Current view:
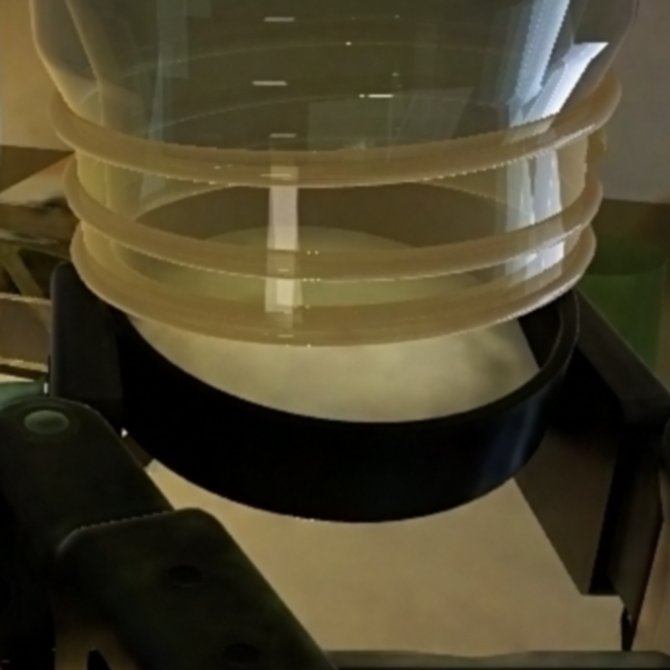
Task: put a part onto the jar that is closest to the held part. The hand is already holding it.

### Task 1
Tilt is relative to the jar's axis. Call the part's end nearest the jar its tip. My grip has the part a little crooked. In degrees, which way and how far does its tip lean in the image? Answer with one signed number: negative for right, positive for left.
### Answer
-8.8°

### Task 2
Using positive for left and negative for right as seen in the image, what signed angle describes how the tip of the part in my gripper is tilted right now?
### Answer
-8.8°

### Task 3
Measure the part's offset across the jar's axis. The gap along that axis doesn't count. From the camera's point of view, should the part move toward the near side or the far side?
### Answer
Toward the near side.

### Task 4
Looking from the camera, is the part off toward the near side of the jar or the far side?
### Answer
Far side

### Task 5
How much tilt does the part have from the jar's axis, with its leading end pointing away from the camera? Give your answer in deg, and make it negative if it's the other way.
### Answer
-12.7
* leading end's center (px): [336, 275]
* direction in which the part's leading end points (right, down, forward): [0.03, -0.77, -0.63]

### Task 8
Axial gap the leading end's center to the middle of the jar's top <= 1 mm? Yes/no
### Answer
no
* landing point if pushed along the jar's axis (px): [336, 154]
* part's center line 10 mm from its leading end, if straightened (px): [337, 358]
